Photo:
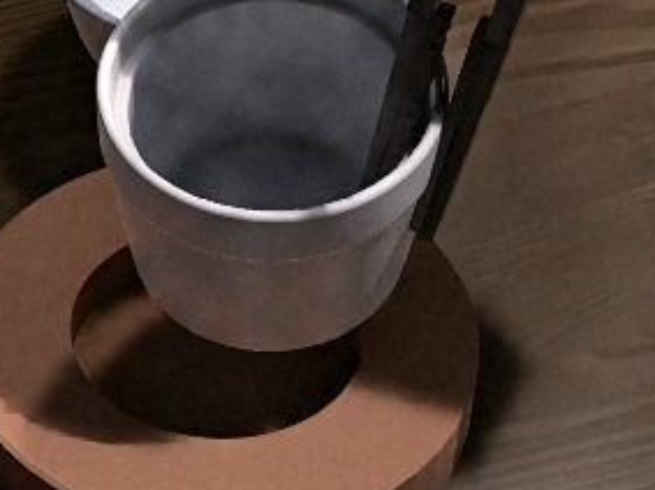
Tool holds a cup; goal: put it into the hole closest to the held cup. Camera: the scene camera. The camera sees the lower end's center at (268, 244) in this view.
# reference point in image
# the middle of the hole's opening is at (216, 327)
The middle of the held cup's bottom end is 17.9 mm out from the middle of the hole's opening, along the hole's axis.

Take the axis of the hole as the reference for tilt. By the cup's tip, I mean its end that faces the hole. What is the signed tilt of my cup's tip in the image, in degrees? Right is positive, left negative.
2°
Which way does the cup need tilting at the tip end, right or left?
Left
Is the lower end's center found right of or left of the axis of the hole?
Right
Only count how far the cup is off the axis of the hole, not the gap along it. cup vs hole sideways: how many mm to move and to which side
12.0 mm, left
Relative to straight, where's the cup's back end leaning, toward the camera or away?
It's leaning toward the camera.
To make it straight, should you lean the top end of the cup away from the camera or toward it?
away
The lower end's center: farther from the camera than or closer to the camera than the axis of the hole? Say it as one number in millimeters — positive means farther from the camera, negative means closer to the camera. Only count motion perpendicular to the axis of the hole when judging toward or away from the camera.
14.1
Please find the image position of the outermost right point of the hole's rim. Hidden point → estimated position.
(364, 337)
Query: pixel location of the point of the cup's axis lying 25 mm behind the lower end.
(269, 185)
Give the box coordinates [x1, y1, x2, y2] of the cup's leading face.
[136, 142, 402, 353]
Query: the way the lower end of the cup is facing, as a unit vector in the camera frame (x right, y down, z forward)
[0.06, 0.59, 0.80]
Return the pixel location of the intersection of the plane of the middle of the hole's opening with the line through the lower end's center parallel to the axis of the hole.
(265, 292)
